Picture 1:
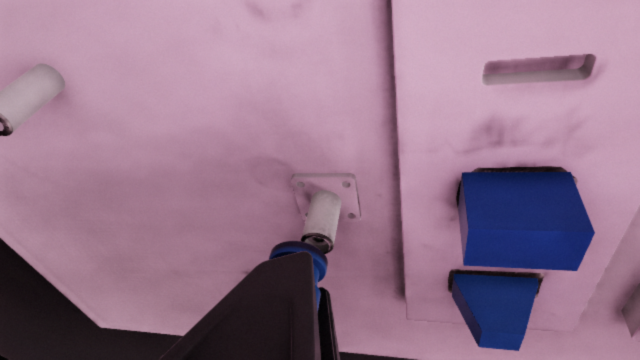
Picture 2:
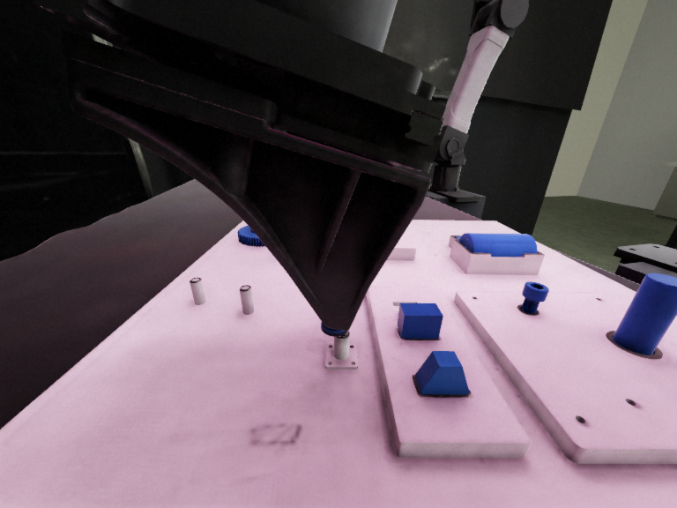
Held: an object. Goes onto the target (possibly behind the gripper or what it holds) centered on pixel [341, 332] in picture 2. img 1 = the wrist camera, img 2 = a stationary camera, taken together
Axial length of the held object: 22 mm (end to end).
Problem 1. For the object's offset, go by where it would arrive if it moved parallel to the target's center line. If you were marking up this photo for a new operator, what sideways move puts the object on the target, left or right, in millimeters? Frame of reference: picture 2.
Right, 3.9 mm
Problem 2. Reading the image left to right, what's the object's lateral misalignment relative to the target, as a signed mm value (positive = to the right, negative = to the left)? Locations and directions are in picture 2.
-3.9 mm
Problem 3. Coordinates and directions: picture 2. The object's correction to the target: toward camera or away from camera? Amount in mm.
Away from camera, 0.8 mm.
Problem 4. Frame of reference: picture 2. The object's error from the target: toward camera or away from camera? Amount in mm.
Toward camera, 0.8 mm.
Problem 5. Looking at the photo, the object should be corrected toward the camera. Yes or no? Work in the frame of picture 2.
No
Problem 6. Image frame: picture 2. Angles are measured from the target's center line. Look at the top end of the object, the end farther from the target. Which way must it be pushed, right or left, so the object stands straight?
Left
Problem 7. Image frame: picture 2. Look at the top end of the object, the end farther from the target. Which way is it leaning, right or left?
Right
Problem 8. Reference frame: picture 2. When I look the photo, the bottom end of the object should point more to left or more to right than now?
right
